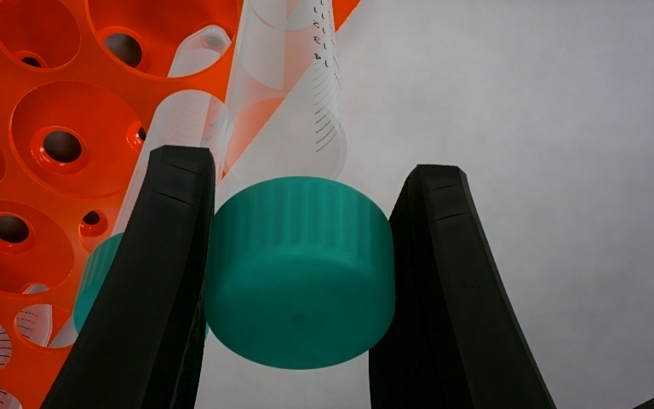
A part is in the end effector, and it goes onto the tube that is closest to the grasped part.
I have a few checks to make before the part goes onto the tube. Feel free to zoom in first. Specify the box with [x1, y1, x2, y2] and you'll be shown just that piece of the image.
[100, 0, 460, 360]
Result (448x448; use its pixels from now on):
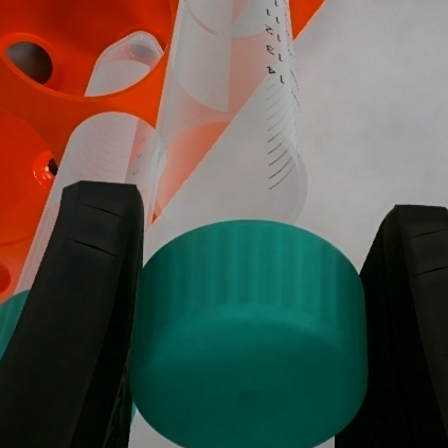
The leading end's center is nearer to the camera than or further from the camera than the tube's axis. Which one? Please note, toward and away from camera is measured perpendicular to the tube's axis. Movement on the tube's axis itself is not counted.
Further
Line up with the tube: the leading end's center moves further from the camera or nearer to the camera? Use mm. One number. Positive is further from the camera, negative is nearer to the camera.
-2.9
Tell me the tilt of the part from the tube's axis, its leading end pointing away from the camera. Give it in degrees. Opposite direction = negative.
-8
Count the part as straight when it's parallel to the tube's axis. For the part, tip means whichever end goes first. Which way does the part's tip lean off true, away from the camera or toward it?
Toward
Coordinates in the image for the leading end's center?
(249, 304)
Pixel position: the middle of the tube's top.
(227, 187)
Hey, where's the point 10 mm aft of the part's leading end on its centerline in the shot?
(248, 389)
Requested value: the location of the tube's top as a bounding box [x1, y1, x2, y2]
[146, 114, 307, 253]
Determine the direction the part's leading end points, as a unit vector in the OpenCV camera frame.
[-0.02, -0.68, 0.73]
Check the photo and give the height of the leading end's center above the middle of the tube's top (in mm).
16.4 mm
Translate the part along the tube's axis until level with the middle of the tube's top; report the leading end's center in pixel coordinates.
(249, 211)
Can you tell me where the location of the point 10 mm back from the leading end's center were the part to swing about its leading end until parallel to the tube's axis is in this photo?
(250, 377)
